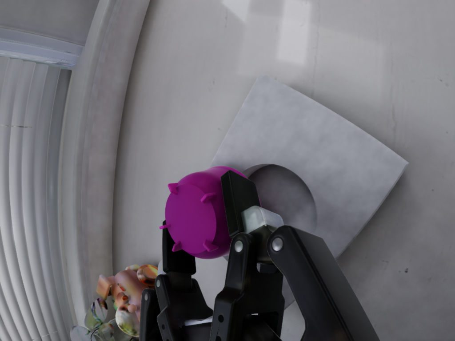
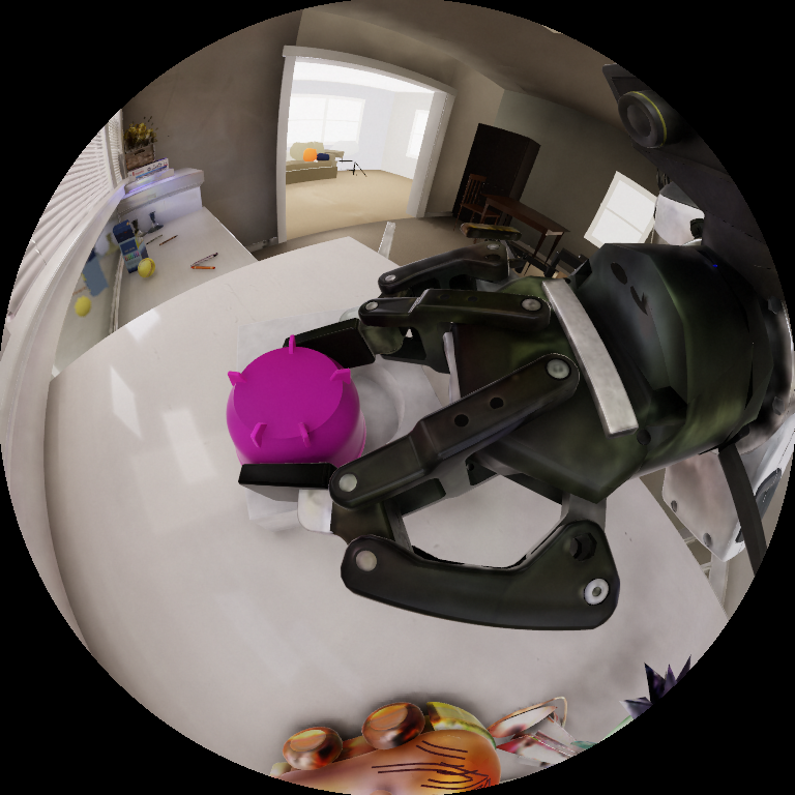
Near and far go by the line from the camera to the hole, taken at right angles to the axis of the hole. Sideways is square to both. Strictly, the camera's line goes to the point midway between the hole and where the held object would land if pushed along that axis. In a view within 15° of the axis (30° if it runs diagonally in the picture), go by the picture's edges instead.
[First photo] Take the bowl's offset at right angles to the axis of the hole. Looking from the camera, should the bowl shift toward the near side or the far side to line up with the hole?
Near side
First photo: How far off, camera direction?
27 mm too far from the camera.
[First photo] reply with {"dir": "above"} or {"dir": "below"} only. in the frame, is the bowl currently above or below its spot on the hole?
{"dir": "above"}
